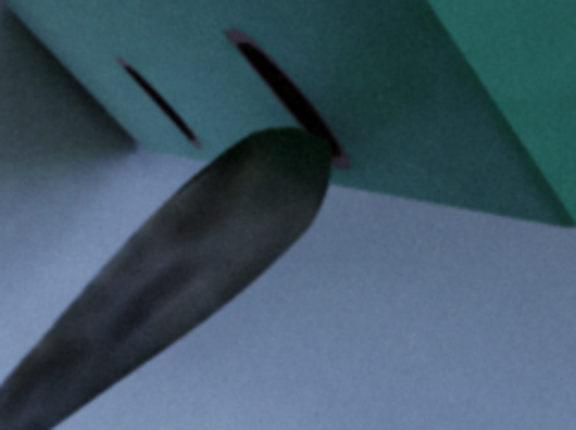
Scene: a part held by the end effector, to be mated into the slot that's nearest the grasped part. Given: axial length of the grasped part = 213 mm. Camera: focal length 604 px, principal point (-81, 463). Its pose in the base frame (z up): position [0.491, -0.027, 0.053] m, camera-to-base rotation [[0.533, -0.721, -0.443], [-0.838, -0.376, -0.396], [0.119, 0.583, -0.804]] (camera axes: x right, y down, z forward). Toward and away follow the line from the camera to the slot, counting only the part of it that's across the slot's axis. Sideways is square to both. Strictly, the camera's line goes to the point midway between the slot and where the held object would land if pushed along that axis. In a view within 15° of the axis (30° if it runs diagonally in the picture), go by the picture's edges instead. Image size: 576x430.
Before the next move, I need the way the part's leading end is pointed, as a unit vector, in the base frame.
[0.97, -0.24, -0.04]
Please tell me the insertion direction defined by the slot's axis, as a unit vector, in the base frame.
[0.99, -0.11, 0.00]
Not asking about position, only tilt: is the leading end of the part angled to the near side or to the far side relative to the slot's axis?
Far side
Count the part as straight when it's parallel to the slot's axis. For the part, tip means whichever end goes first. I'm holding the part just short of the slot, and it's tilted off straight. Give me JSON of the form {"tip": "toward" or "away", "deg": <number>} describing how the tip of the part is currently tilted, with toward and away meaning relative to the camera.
{"tip": "away", "deg": 6.2}
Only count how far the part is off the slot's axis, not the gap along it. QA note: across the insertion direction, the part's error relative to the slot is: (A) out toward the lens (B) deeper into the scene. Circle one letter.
A
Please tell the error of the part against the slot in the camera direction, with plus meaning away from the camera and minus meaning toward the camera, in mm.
-2 mm
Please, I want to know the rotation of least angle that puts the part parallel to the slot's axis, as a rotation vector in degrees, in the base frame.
[0, -3, 7]
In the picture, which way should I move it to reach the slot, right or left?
left
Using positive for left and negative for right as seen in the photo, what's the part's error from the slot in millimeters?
-8 mm
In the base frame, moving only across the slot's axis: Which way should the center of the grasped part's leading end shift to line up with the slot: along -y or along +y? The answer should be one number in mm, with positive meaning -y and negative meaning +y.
-5
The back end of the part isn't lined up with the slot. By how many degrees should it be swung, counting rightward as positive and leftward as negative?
+4.7°
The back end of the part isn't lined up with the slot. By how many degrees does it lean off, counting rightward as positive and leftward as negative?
-4.7°
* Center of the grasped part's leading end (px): (326, 144)
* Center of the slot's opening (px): (295, 102)
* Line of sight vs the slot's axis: 72.6 degrees
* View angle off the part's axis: 67.0 degrees
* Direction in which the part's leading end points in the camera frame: [0.71, -0.64, -0.30]
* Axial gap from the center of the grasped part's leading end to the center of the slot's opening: 2 mm
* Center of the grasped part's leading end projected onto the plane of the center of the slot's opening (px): (338, 132)
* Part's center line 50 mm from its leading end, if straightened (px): (88, 379)
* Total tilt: 7.8 degrees
